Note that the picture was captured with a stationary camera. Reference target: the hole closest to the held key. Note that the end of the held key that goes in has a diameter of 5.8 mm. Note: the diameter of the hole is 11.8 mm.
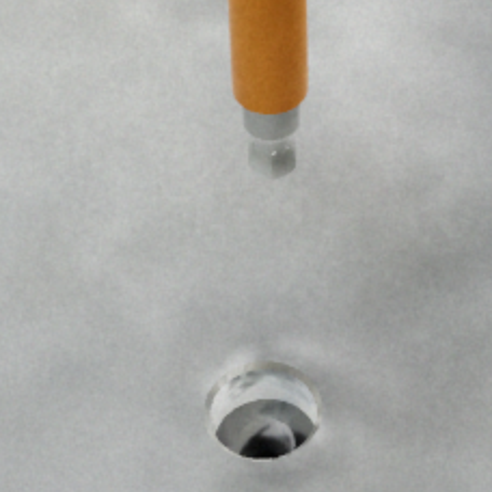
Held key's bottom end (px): (272, 166)
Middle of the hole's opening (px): (263, 410)
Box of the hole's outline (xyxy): [209, 365, 316, 456]
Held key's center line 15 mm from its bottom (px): (269, 62)
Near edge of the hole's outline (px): (266, 456)
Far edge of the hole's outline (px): (259, 365)
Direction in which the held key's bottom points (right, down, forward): [0.00, 0.60, 0.80]
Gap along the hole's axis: 31 mm
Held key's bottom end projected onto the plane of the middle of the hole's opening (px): (285, 338)
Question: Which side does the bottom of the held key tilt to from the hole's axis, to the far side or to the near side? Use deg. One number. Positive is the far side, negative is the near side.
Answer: -5
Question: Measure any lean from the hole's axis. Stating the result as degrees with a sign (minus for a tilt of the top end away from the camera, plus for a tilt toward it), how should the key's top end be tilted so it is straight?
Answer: +5°
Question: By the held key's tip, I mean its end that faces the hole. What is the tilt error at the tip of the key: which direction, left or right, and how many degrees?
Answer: Left, 2°
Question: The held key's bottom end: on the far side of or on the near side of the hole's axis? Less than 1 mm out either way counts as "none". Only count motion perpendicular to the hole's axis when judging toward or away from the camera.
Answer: Far side
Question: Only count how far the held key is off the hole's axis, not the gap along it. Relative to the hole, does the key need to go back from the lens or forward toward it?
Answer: Forward toward the lens, 9 mm.
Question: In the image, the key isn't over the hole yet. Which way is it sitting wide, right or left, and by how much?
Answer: Right, 3 mm
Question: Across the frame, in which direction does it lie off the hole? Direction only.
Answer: right
